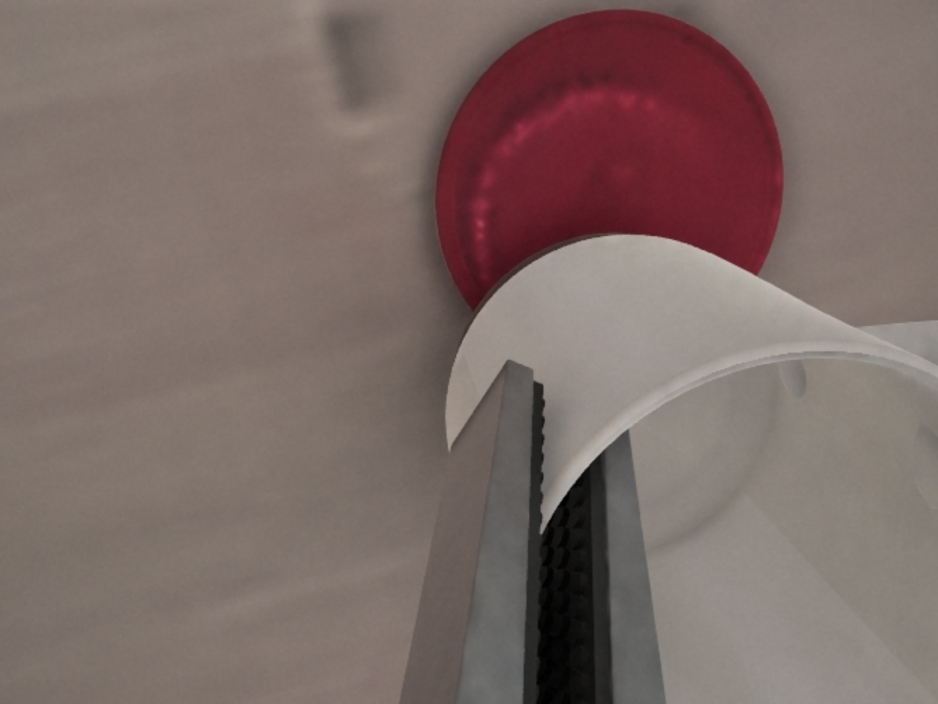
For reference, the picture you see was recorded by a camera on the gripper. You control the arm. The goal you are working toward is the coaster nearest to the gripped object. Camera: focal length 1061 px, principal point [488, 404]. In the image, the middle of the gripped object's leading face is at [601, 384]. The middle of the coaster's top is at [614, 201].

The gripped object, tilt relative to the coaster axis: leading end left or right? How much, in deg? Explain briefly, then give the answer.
Leading end at [601, 384]
50 mm back along its center line: [665, 461]
If it were straight, that would be at [667, 462]
The difference has a component of 2.5 px left
At about 4.72 px/mm, that's 2.5 / 4.72 = 0.5 mm
Its rear end leans asin(0.5 / 50) = 1° that way, so its leading end points right
Final answer: Right, 1°
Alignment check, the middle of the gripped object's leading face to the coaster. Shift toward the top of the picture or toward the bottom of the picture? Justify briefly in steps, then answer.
Leading end at [601, 384], coaster at [614, 201]
Gap along the axis ≈ 12.3 mm
Pushed straight on, it lands at [588, 368]
Its miss has a component of 166.8 px toward the bottom of the picture
Scale that way ≈ 3.89 px/mm
Offset = 166.8 / 3.89 = 42.9 mm
Final answer: Up
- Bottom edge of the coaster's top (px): [607, 373]
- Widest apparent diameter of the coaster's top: 369 px
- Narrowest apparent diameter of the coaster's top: 338 px
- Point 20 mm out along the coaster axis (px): [639, 215]
